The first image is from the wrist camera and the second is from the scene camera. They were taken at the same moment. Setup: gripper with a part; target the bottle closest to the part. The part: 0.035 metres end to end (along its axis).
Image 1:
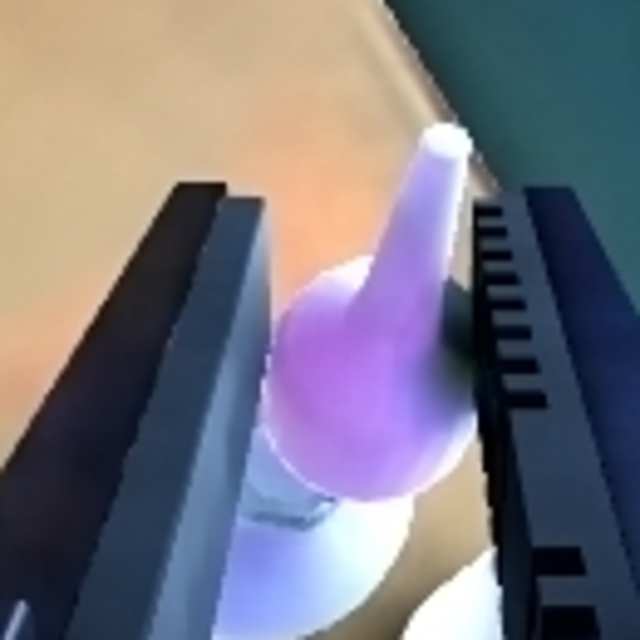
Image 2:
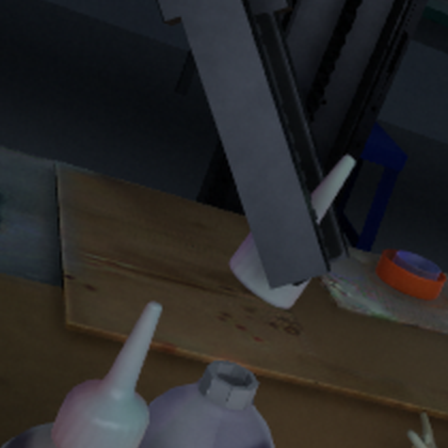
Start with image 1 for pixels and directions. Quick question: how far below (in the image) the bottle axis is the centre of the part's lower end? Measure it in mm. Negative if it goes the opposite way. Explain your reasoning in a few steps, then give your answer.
Lower end at (366, 410), bottle at (287, 452)
Gap along the axis ≈ 24.5 mm
Pushed straight on, it lands at (334, 470)
Its miss has a component of 15.7 px down in the image
Scale that way ≈ 10.24 px/mm
Offset = 15.7 / 10.24 = 1.5 mm
Final answer: 1.5
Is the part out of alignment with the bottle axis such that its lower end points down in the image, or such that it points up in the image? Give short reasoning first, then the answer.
Lower end at (366, 410)
30 mm back along its center line: (425, 186)
If it were straight, that would be at (432, 287)
The difference has a component of 104.8 px up in the image
At about 15.97 px/mm, that's 104.8 / 15.97 = 6.6 mm
Its top leans asin(6.6 / 30) = 13° that way, so its lower end points down in the image
Final answer: down
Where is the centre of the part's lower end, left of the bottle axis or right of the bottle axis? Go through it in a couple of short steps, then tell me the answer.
Lower end at (366, 410), bottle at (287, 452)
Gap along the axis ≈ 24.5 mm
Pushed straight on, it lands at (334, 470)
Its miss has a component of 47.5 px right
Scale that way ≈ 10.43 px/mm
Offset = 47.5 / 10.43 = 4.6 mm
Final answer: right
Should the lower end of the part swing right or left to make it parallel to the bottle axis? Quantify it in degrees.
1 degree left
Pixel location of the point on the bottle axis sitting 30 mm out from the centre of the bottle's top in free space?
(315, 370)
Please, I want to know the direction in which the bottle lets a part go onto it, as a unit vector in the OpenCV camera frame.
[-0.19, 0.30, 0.93]
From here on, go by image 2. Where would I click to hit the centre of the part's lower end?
(259, 285)
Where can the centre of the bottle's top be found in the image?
(233, 374)
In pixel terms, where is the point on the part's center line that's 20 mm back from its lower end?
(310, 214)
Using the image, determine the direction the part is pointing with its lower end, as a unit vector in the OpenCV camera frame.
[-0.57, 0.72, 0.39]
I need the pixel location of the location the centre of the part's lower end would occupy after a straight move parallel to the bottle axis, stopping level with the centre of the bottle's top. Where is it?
(220, 378)
